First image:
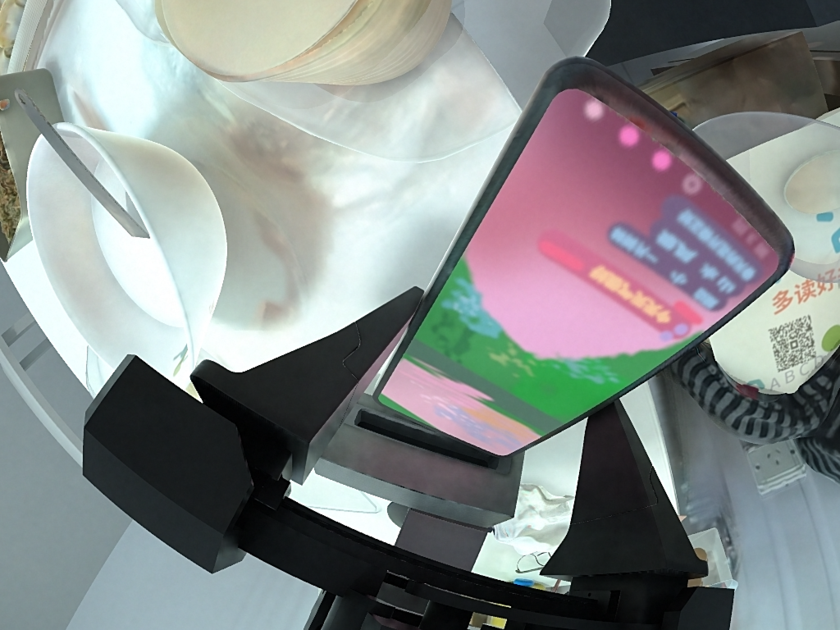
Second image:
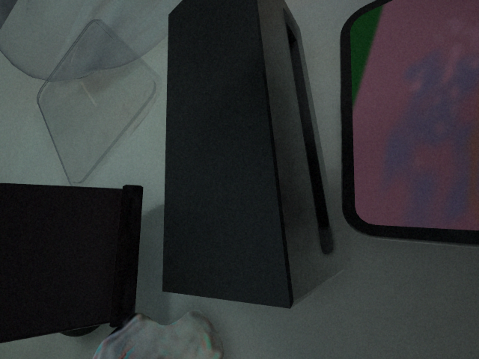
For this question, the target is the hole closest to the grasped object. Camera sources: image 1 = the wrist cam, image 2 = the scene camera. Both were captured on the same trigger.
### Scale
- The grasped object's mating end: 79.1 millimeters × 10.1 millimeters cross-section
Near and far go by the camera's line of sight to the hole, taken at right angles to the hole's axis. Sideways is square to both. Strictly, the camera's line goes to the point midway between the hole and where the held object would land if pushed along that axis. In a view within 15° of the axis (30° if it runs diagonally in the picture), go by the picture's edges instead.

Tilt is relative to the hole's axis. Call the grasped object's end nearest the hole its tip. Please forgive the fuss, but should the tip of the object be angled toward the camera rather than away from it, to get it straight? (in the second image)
Yes
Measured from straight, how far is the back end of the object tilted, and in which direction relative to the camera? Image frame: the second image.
5°, toward the camera
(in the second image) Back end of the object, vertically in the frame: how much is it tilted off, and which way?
8°, down
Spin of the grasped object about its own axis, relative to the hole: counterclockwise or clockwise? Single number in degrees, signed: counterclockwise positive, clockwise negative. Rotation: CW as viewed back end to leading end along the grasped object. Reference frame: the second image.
-3
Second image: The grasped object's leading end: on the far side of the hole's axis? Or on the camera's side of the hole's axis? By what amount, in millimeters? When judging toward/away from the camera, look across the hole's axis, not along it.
3 mm to the far side
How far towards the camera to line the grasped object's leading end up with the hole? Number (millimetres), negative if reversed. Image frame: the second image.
+3
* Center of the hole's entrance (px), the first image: (428, 440)
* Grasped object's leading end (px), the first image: (441, 425)
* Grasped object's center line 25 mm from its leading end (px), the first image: (461, 408)
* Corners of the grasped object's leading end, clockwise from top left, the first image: (381, 388), (502, 443), (498, 459), (374, 404)
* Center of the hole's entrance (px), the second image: (305, 116)
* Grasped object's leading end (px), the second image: (342, 120)
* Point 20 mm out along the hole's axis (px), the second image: (368, 92)
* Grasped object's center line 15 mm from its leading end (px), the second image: (395, 108)
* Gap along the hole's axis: 11 mm
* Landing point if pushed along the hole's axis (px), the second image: (312, 130)
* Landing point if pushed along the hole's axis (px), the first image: (437, 433)
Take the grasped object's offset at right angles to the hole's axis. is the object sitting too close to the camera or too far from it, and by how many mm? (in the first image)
too far from the camera, 6 mm
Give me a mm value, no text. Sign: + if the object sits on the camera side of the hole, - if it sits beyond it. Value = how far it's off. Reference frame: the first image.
-6
